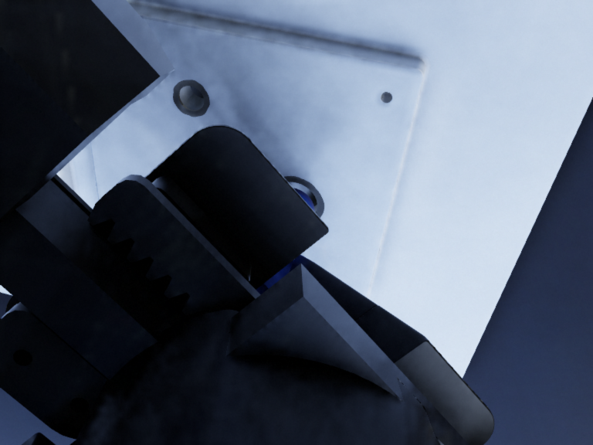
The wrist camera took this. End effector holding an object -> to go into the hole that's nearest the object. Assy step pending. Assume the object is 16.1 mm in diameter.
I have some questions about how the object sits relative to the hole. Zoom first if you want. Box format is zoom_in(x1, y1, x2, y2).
zoom_in(240, 150, 340, 250)
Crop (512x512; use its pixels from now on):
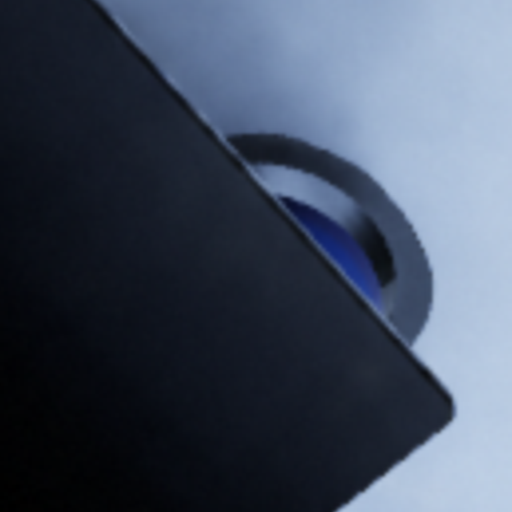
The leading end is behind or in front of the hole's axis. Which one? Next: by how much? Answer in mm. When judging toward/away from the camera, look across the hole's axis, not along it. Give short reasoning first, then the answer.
Leading end at [268, 291], hole at [273, 269]
Gap along the axis ≈ 3.2 mm
Pushed straight in, it lands at [279, 264]
Its miss has a component of 6.2 px toward the viewer
Scale that way ≈ 11.56 px/mm
Offset = 6.2 / 11.56 = 0.5 mm
Answer: in front, 0.5 mm
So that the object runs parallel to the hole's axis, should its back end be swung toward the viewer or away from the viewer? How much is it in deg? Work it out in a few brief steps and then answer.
If it were straight, the object would be seen about 38° from end-on
It's seen about 35° from end-on
Its back end leans 38 - 35 = 3° toward the viewer, so its leading end points away from the viewer
Answer: away, 3°
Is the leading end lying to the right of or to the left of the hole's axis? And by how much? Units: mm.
right, 0.3 mm
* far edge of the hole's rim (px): [235, 358]
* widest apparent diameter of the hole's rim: 251 px
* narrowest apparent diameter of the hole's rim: 197 px
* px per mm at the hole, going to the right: 14.7
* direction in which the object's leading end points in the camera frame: [0.25, -0.53, 0.81]
